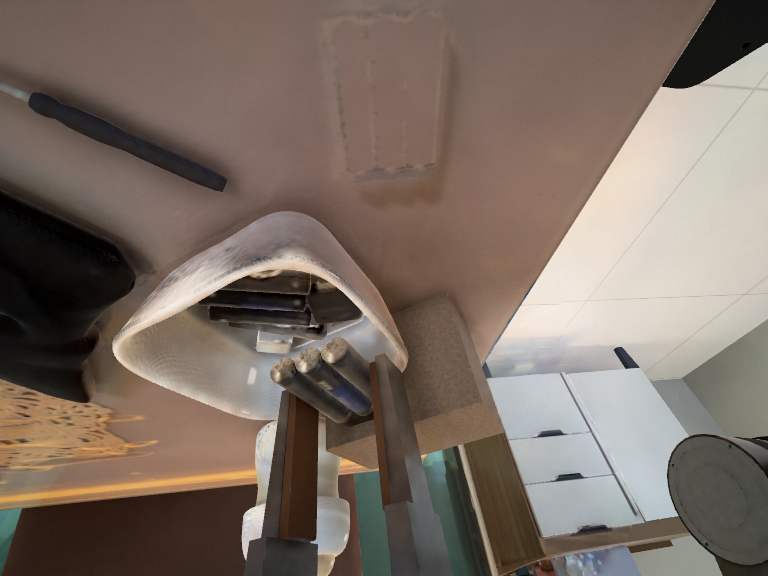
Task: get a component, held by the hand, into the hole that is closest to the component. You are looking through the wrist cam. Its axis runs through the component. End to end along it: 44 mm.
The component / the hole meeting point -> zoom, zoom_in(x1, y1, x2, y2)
zoom_in(250, 300, 450, 500)
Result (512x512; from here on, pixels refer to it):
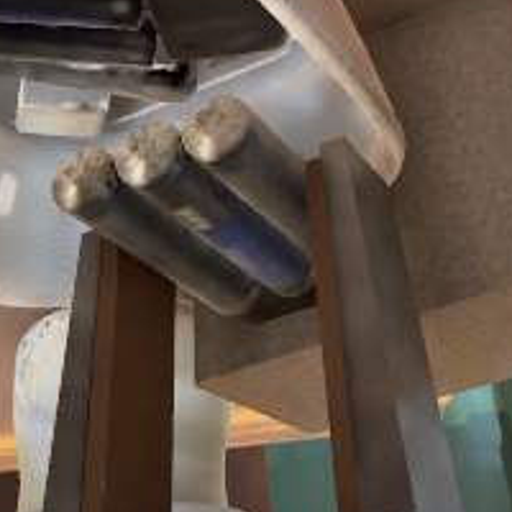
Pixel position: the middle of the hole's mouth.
[310, 276]
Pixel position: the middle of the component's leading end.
[296, 270]
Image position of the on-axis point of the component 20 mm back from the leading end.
[234, 221]
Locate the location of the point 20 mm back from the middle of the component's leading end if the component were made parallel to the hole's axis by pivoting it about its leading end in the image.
[232, 226]
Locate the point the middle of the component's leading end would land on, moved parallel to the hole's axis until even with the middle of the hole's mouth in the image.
[332, 294]
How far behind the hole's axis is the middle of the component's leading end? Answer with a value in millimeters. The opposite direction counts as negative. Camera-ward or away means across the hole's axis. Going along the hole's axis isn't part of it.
-6.0
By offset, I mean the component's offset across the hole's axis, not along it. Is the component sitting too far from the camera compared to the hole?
No
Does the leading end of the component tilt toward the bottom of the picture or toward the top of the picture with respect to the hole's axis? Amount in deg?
2.5 degrees down
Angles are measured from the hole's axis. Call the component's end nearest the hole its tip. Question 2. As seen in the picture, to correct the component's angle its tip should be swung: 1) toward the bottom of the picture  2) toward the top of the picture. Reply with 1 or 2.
2
